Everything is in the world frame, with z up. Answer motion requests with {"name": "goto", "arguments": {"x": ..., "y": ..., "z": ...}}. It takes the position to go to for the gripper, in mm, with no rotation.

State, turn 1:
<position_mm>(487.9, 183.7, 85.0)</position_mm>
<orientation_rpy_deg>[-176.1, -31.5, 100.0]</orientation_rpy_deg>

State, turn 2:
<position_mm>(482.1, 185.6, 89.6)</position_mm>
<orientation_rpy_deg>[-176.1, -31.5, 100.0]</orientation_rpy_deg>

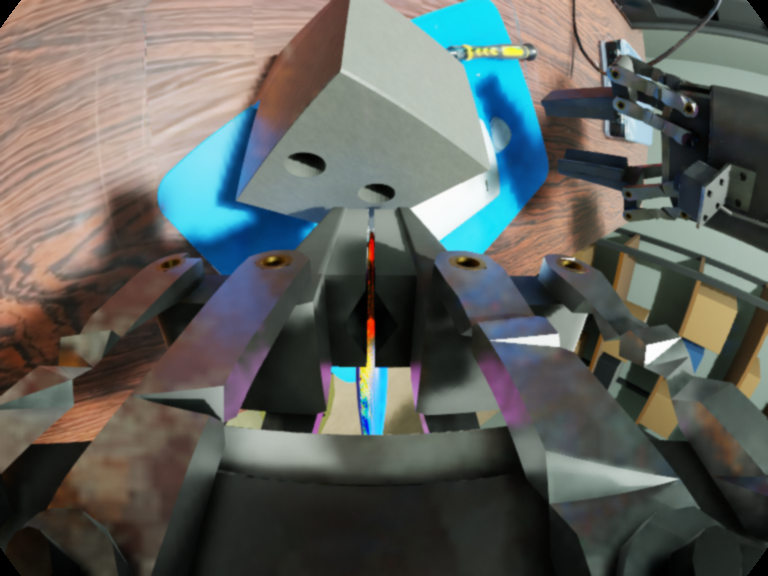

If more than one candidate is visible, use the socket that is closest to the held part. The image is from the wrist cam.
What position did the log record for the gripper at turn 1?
(487.9, 183.7, 85.0)

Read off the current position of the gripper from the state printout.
(482.1, 185.6, 89.6)

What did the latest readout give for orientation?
[-176.1, -31.5, 100.0]
